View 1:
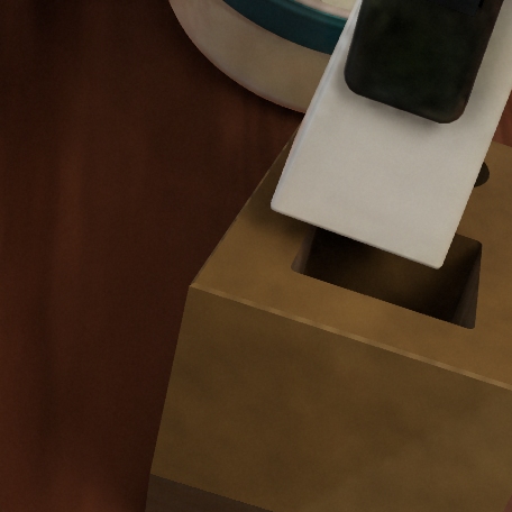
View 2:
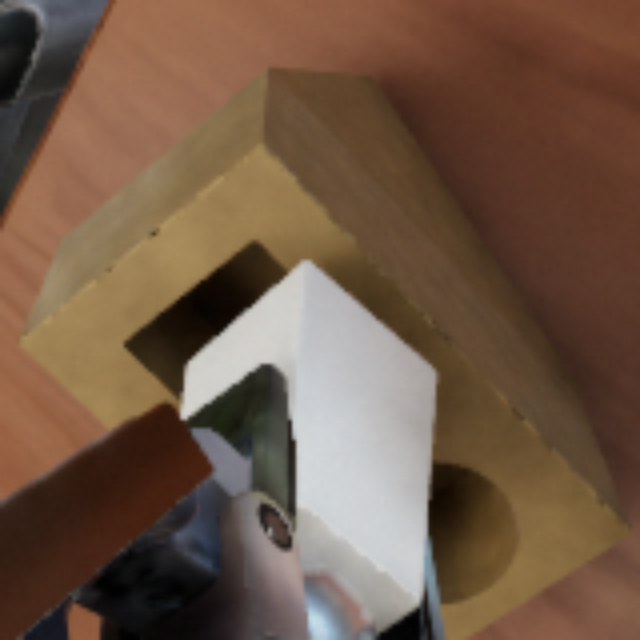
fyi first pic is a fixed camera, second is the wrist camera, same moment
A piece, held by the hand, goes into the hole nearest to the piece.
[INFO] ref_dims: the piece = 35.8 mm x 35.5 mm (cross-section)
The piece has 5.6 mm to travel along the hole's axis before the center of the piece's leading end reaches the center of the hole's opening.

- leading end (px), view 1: (362, 201)
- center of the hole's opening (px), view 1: (395, 254)
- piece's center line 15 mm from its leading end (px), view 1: (387, 140)
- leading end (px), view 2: (310, 366)
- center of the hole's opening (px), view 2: (248, 353)
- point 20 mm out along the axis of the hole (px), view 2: (244, 412)
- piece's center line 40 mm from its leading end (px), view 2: (298, 513)
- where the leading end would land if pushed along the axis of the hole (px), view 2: (309, 350)
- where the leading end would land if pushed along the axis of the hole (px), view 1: (355, 223)
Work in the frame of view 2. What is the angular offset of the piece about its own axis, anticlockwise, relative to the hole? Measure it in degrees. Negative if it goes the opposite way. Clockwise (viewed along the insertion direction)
5
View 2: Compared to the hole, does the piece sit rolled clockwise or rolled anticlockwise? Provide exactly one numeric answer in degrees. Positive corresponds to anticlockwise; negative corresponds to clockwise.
5
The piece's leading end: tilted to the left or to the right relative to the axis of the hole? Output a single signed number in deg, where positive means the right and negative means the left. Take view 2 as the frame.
3
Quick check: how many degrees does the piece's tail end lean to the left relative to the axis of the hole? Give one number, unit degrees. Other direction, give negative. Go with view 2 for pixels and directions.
3
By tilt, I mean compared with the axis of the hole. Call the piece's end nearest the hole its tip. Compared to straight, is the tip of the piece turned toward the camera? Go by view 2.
Yes
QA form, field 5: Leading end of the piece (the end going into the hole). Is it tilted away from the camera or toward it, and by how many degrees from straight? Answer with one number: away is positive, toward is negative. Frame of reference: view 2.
-3°
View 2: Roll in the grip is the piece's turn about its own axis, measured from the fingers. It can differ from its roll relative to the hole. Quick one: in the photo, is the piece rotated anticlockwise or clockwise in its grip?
It's rotated anticlockwise in its grip.
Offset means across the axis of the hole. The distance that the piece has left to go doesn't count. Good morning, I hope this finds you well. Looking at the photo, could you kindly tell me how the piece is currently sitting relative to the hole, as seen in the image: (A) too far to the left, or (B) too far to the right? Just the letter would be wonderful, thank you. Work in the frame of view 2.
B
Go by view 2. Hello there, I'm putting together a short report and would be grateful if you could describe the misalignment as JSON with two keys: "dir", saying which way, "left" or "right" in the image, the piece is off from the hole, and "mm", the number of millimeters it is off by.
{"dir": "right", "mm": 12.4}
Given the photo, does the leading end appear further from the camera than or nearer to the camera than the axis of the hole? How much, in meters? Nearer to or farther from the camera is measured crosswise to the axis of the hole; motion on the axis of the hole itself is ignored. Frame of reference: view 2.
nearer, 0.0013 m
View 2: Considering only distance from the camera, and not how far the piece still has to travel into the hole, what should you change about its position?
Move it farther from the camera
